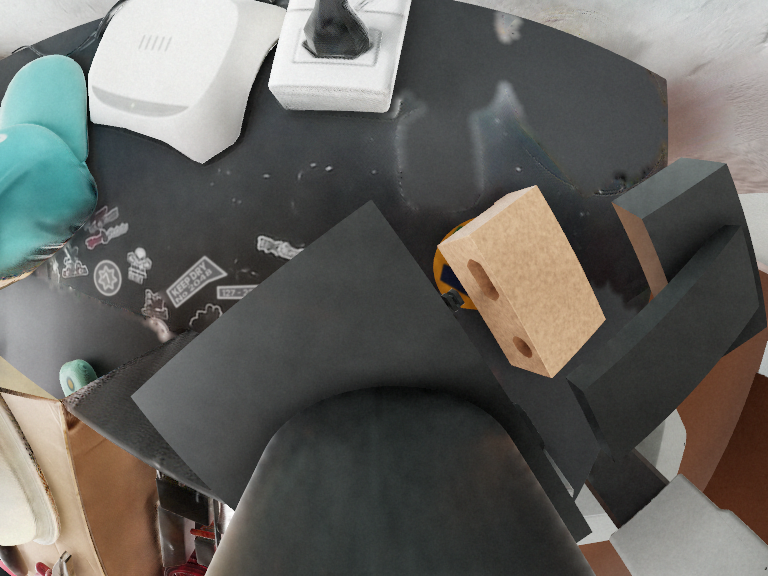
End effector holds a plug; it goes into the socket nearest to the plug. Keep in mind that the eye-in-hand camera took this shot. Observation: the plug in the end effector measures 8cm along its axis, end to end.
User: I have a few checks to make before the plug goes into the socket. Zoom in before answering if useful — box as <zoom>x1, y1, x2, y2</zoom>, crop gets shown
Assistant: <zoom>410, 230, 510, 330</zoom>
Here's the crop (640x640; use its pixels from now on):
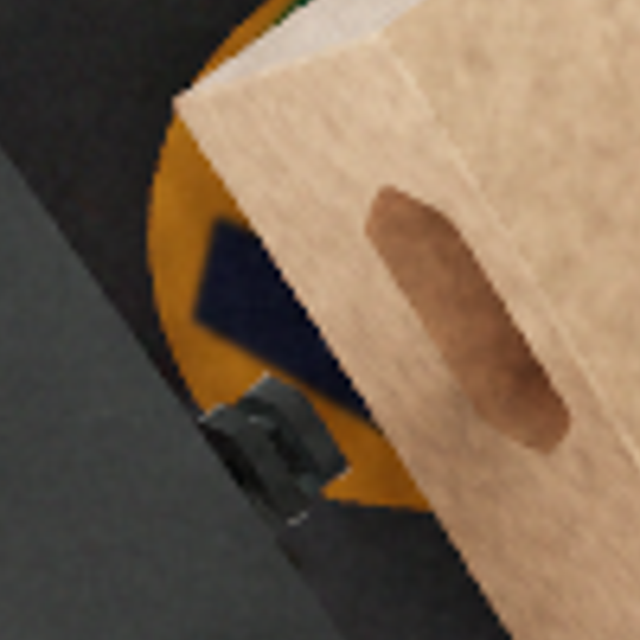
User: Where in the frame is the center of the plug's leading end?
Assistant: x=301, y=427
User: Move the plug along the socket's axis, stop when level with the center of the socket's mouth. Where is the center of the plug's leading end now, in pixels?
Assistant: x=445, y=312
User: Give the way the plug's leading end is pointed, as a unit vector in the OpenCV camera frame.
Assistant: [0.79, -0.58, 0.20]
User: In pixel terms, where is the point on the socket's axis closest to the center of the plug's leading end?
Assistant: x=322, y=439
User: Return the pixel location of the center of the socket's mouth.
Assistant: x=466, y=322
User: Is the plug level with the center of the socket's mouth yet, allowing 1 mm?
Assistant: no
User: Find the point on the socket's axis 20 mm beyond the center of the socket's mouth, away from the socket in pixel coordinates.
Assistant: x=281, y=471
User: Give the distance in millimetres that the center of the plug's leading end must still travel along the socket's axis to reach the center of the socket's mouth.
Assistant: 16 mm
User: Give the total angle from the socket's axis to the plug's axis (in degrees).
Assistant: 1°
